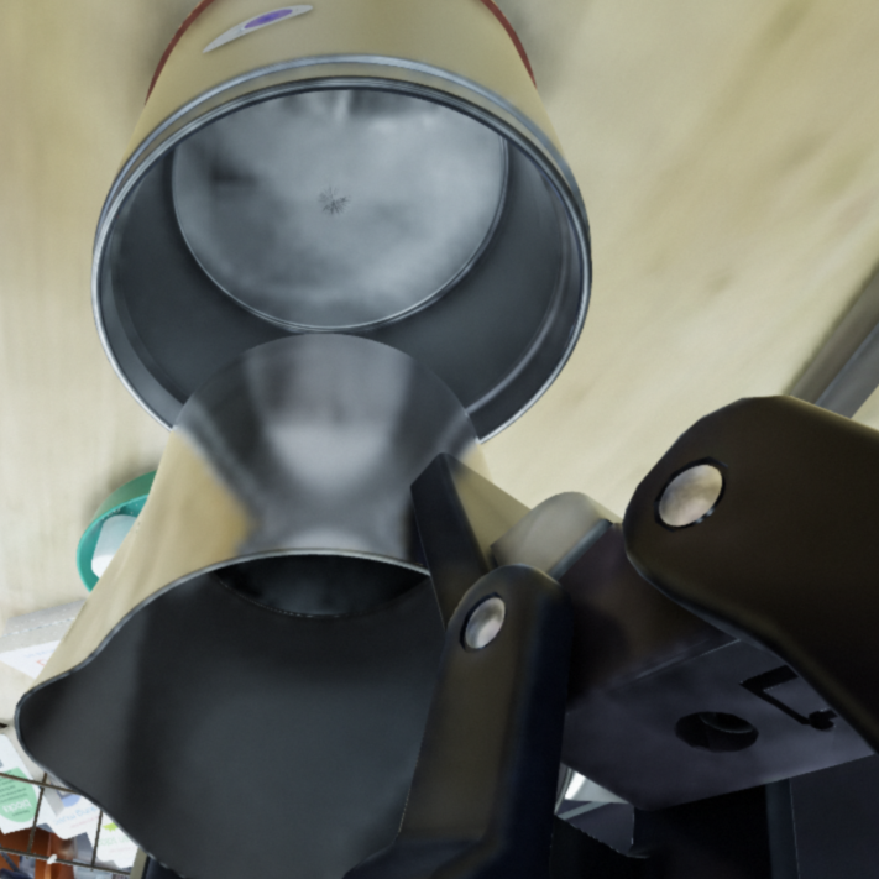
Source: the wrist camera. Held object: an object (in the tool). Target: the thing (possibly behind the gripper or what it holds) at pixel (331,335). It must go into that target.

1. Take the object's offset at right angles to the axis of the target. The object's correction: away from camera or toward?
Toward the camera.
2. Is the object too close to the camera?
No.
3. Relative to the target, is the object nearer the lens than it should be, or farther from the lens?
Farther
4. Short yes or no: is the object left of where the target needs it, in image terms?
Yes
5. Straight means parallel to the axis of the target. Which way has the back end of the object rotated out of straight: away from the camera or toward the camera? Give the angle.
Toward the camera, 26°
